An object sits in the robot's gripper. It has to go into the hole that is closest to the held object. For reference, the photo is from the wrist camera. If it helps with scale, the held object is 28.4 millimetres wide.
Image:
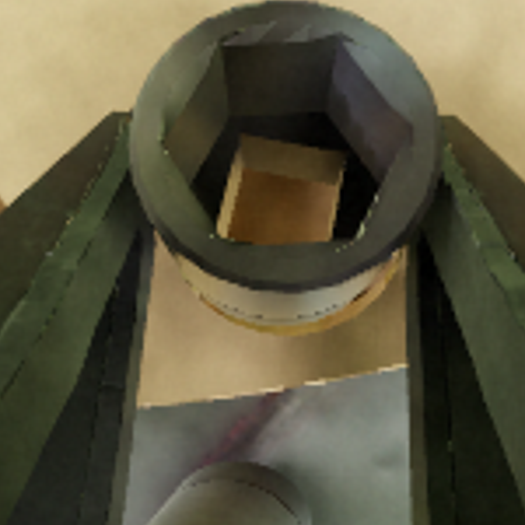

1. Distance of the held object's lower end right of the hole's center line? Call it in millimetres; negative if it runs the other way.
0.0
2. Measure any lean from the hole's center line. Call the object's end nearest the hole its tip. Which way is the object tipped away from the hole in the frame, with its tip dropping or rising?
dropping
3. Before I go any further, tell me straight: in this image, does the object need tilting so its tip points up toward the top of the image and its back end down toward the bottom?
Yes
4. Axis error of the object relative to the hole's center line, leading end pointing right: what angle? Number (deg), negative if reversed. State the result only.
-9
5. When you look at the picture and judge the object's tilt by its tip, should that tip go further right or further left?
The tip should go further right.
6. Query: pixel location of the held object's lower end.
[279, 221]
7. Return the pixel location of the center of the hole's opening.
[285, 218]
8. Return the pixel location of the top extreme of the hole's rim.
[284, 99]
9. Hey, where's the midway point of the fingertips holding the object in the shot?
[283, 156]
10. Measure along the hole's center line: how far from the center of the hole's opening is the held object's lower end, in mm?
Unclear when looking along the axis: probably 3 to 16 mm. A side view would help.
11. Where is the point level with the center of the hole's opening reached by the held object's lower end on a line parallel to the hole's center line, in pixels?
[286, 220]
